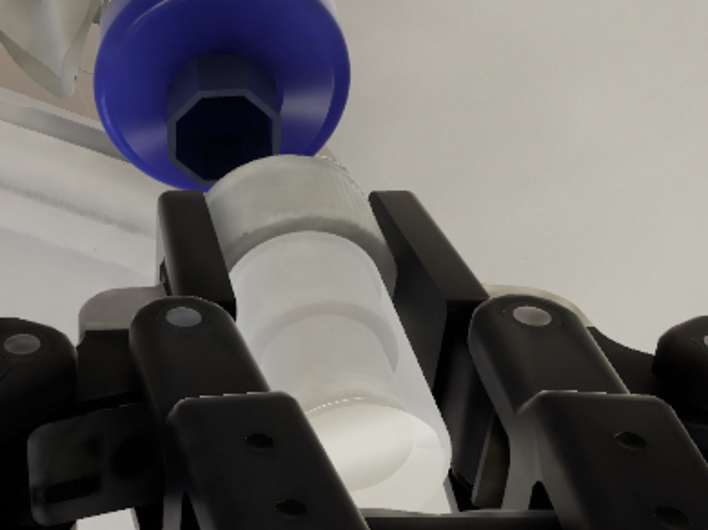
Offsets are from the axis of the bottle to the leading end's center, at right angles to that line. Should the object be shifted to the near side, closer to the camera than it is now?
No
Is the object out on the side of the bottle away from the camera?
No
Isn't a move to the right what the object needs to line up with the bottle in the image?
No
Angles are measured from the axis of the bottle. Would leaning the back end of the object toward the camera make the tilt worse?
Yes
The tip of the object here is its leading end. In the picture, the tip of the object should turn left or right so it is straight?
right
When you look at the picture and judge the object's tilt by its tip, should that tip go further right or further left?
The tip should go further right.
